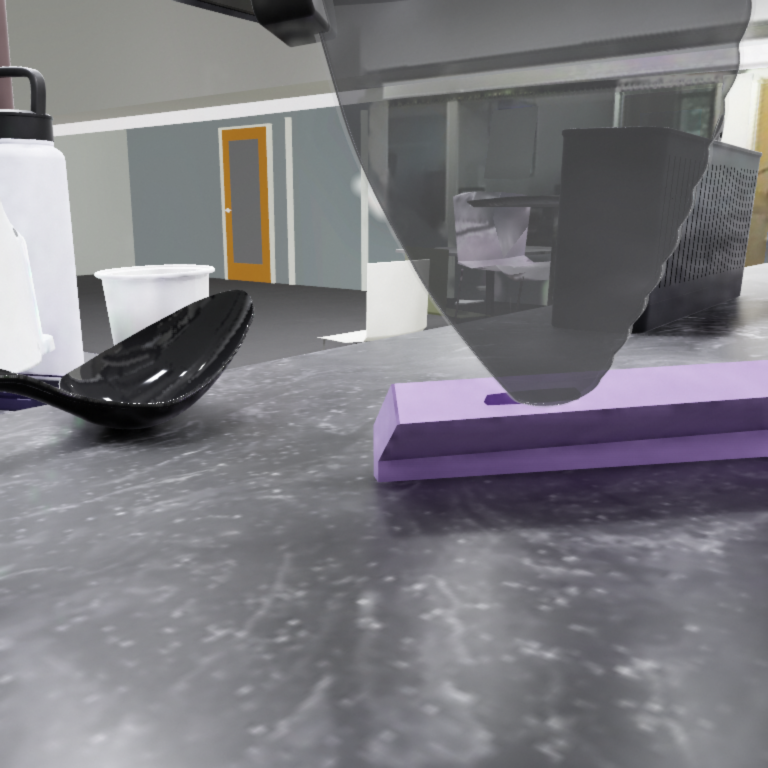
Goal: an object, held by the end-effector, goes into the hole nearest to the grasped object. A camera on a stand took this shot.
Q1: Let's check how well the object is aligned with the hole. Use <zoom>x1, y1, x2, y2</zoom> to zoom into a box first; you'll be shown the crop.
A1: <zoom>348, 150, 768, 570</zoom>
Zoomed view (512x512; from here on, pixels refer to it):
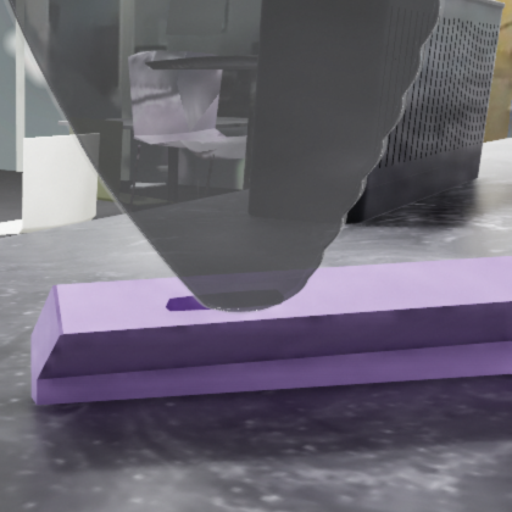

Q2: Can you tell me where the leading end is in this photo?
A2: [253, 310]

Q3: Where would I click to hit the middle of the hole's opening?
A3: [225, 300]

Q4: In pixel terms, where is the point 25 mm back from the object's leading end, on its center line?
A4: [251, 239]

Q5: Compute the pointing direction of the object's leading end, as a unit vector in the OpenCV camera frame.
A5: [0.20, 0.50, 0.84]

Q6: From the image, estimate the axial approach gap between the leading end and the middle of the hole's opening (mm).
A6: 3

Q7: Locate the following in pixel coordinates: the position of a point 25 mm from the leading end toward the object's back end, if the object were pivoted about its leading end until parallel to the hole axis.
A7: [305, 259]

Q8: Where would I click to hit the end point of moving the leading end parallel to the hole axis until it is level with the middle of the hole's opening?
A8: [247, 316]

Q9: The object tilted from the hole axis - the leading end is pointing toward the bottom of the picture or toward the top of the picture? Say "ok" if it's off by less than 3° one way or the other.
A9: down

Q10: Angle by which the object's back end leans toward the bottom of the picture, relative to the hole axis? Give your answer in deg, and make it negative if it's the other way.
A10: -9

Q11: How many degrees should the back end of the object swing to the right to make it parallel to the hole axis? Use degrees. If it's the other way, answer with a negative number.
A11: 20

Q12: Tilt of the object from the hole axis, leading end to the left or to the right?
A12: right

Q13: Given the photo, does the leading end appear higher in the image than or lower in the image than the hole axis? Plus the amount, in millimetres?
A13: 3 mm lower

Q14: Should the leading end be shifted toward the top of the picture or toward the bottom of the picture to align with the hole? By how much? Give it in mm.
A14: 3 mm up
